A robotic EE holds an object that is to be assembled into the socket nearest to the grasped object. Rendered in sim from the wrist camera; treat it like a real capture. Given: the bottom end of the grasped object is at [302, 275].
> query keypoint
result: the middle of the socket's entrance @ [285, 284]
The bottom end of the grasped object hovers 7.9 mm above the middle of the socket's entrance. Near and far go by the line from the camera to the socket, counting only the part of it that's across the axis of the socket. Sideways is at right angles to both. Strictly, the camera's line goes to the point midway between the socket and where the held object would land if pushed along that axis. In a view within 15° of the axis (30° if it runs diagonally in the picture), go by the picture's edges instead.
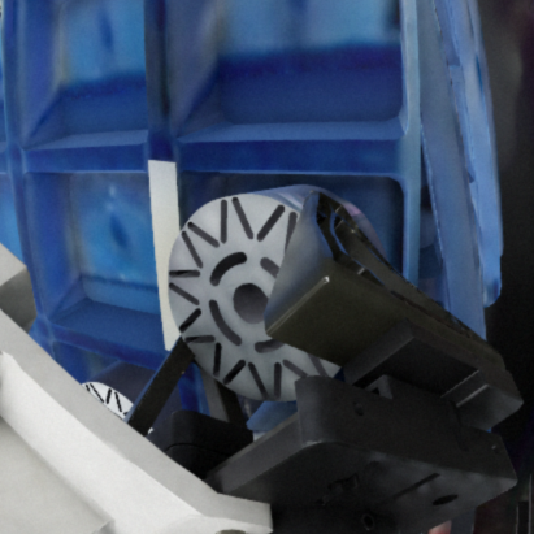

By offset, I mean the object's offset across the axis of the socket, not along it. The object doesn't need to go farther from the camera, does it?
Yes, it does.

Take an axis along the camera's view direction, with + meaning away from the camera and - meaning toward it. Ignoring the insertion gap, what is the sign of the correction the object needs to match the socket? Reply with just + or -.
+

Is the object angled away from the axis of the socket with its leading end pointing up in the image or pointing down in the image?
down

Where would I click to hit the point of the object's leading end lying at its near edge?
[367, 219]

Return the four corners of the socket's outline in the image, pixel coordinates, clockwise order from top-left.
[174, 169], [410, 172], [402, 399], [194, 362]

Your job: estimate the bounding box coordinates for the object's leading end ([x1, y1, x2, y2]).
[227, 185, 390, 359]

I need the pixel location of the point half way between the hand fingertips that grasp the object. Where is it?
[255, 274]

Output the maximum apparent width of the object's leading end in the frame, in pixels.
180

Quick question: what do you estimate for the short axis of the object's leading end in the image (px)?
156

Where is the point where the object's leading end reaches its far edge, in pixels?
[246, 322]

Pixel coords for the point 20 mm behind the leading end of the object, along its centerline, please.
[279, 288]

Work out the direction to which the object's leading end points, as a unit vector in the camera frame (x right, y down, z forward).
[0.45, -0.13, 0.89]

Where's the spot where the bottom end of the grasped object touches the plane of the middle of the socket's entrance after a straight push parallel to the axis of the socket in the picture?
[309, 269]

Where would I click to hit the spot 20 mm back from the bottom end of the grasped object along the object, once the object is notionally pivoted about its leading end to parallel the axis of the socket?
[282, 292]
